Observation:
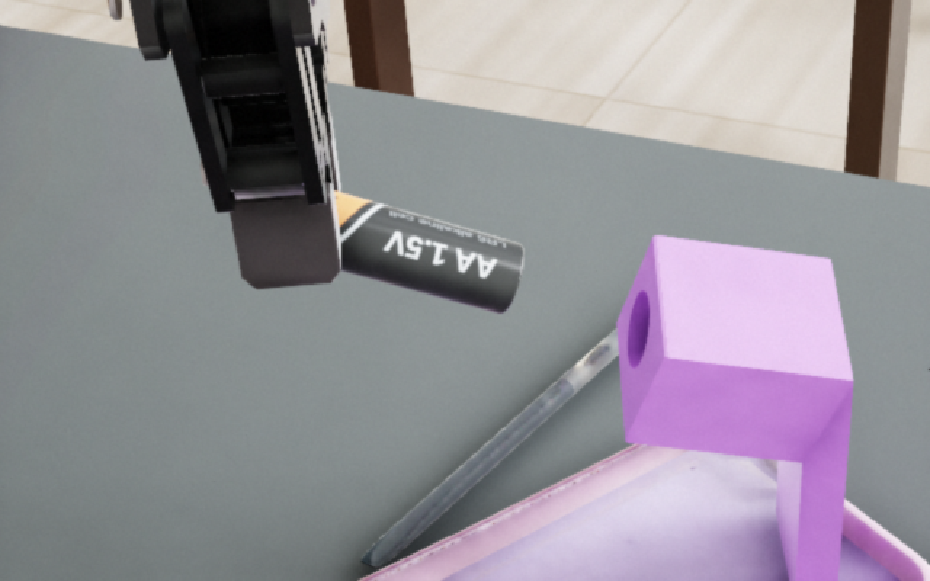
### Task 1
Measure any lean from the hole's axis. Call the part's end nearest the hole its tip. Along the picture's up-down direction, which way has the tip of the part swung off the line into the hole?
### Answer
Downward

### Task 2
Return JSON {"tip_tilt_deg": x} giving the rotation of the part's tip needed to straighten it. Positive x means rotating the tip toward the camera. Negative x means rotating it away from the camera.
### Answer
{"tip_tilt_deg": 6}

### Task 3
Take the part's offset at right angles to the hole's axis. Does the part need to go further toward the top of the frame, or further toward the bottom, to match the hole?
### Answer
Further toward the bottom

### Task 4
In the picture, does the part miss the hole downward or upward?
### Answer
It misses upward in the picture.

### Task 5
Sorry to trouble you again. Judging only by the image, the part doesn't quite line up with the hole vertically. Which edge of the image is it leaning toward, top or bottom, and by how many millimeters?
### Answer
Top, 7 mm
